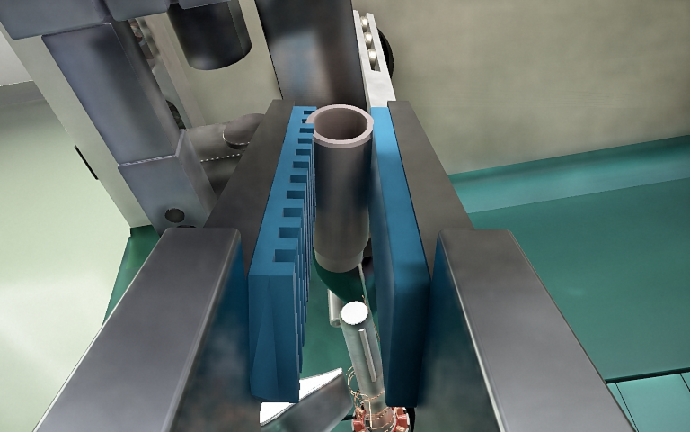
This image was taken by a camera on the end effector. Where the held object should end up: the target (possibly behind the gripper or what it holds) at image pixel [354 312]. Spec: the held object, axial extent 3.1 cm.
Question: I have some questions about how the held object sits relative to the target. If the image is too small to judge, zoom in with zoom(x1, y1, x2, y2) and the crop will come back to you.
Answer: zoom(170, 70, 470, 370)
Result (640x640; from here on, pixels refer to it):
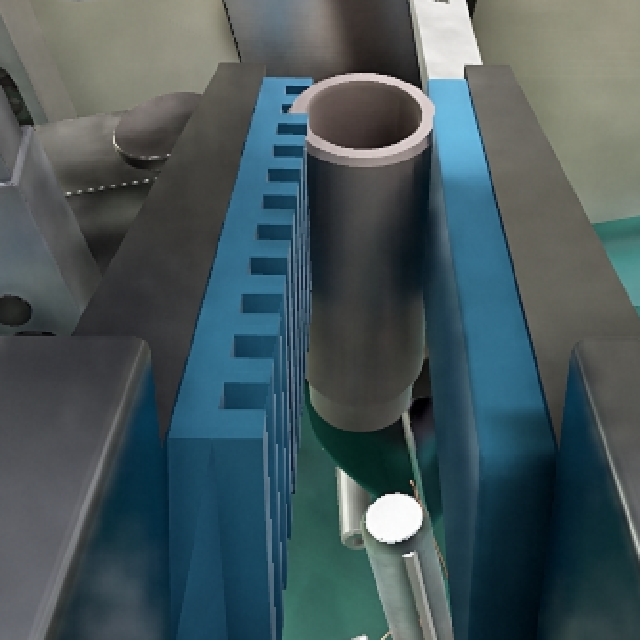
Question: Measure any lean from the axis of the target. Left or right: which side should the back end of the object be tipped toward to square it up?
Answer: Left
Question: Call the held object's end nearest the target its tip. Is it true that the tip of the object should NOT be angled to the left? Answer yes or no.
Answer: yes
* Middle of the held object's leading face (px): (360, 392)
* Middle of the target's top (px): (393, 516)
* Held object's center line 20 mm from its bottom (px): (362, 225)
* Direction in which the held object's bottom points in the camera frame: [-0.01, 0.70, 0.71]
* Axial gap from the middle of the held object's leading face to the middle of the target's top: 21 mm
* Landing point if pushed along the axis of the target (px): (392, 519)
